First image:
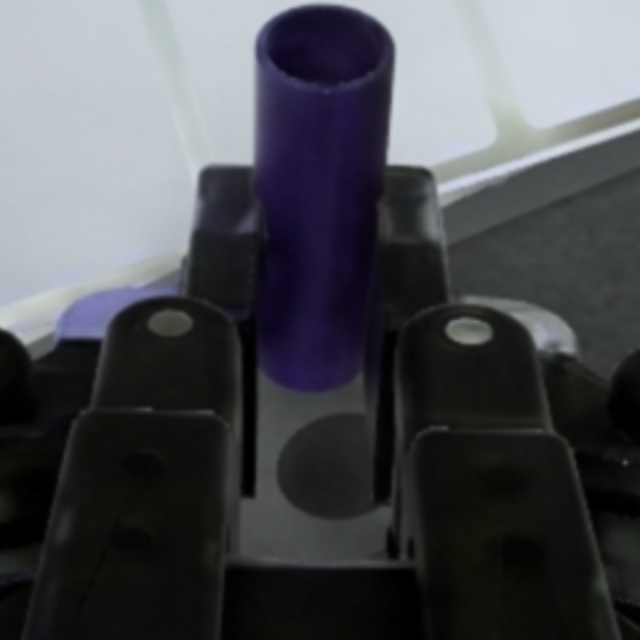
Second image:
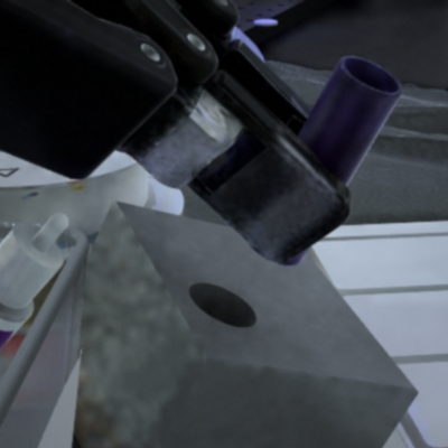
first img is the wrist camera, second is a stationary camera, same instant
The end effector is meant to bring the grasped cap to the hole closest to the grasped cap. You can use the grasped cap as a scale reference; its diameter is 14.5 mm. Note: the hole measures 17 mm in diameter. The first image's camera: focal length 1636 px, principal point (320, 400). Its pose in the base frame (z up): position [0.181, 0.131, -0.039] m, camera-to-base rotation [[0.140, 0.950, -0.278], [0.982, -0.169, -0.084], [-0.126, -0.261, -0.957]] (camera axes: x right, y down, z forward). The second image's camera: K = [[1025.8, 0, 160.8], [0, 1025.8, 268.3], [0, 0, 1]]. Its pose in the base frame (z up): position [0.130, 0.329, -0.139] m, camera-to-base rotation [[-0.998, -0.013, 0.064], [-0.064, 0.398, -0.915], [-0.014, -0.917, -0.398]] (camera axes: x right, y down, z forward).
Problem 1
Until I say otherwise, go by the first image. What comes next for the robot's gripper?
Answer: Swing the grasped cap's rear end 10° to the left, pivoting on its leading end. Move the grasped cap 4.1 mm nearer to the camera. Then push it straight in.
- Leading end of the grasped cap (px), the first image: (310, 348)
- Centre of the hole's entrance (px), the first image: (342, 464)
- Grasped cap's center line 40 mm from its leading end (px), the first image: (322, 86)
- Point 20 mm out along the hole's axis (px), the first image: (320, 361)
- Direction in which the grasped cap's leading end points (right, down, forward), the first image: [-0.03, 0.64, 0.76]
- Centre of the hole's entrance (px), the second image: (222, 304)
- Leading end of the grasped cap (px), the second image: (273, 244)
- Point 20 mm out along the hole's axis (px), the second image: (261, 232)
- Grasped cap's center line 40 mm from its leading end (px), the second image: (359, 96)
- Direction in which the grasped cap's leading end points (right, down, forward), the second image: [-0.37, 0.73, 0.57]
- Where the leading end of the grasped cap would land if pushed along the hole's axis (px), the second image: (239, 309)
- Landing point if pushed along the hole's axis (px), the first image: (331, 441)
